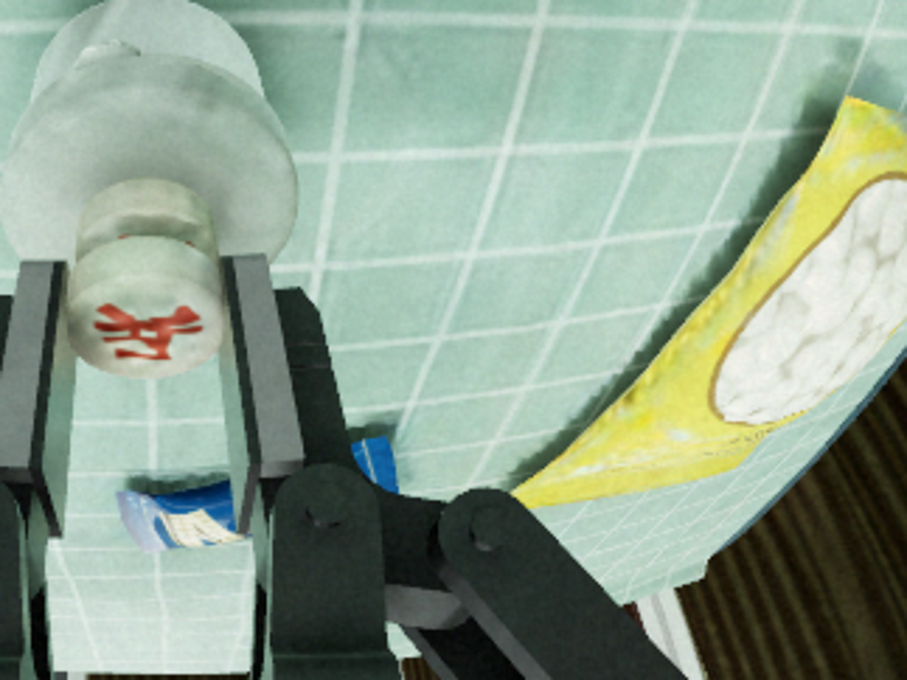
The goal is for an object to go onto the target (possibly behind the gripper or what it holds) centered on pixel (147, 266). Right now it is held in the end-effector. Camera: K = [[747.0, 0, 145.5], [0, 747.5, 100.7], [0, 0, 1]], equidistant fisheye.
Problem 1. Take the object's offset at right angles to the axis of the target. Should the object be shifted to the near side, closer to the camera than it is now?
No
